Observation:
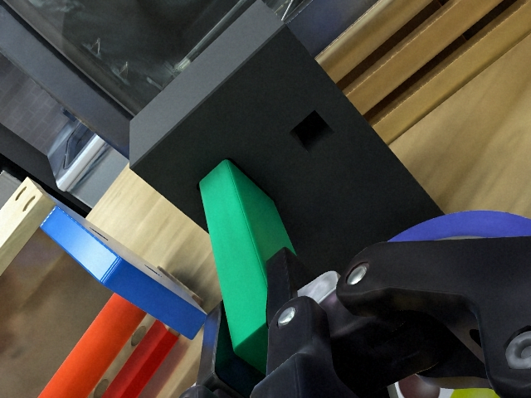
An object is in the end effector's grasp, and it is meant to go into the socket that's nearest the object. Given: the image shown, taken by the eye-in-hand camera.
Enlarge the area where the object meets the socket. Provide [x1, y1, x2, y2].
[110, 110, 360, 360]
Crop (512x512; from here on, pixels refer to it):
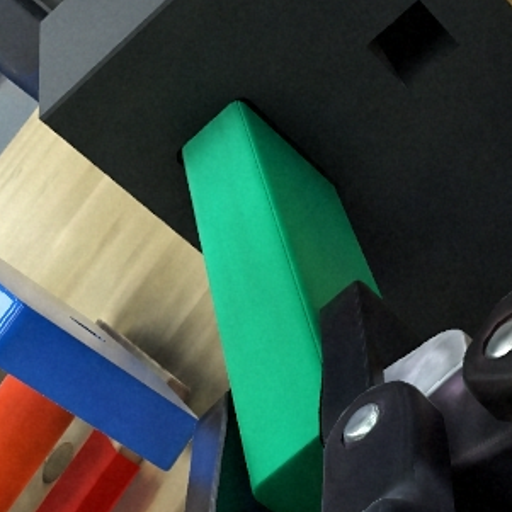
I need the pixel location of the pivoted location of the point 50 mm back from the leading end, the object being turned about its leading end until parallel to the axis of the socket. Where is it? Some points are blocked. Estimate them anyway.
(310, 327)
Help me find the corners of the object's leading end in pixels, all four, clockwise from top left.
(177, 150), (237, 95), (339, 190), (281, 240)
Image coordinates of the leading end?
(260, 171)
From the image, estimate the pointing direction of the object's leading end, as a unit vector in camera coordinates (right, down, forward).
[-0.19, -0.47, 0.86]
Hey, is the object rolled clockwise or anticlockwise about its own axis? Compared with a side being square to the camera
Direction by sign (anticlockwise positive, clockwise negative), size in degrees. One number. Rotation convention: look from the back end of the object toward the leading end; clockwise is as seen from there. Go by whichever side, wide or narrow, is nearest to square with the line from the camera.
27
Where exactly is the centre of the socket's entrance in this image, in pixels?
(263, 176)
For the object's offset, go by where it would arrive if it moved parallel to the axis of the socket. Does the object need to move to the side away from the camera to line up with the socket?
Yes
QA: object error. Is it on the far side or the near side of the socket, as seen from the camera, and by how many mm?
Near side, 2 mm
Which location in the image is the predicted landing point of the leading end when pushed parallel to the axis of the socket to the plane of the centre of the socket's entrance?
(259, 168)
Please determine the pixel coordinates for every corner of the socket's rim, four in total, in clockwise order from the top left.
(171, 156), (242, 92), (351, 195), (282, 253)
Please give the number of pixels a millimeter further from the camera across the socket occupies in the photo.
4.6
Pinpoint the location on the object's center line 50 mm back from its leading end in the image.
(309, 325)
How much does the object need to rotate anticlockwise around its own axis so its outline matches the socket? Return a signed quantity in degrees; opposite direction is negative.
0
